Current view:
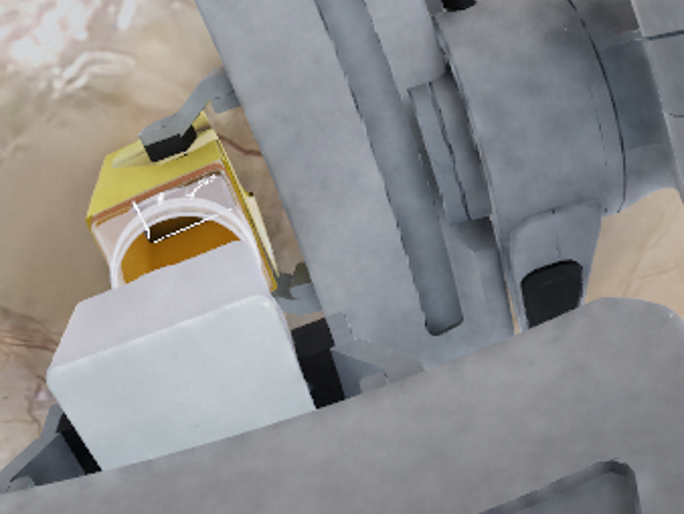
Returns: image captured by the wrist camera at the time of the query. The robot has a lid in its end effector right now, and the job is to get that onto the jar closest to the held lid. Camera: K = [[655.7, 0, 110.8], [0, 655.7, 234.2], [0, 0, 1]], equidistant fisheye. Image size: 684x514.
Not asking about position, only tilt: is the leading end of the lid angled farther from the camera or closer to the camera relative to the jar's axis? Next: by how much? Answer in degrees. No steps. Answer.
4 degrees closer
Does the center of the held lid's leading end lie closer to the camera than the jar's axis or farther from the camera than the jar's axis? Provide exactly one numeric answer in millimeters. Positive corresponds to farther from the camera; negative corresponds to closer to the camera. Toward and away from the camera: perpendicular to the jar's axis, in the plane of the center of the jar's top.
4.6
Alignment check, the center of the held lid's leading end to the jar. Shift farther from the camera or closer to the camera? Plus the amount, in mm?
4.6 mm closer
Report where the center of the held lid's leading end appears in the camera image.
(192, 347)
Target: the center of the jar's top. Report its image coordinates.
(186, 283)
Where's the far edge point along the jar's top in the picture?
(194, 348)
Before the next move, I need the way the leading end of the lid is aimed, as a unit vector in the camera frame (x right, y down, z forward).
[0.08, -0.39, 0.92]
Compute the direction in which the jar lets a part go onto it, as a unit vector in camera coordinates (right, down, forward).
[0.06, -0.33, 0.94]
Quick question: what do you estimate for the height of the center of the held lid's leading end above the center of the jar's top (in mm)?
34.3
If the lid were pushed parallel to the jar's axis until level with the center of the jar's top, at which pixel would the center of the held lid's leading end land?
(187, 296)
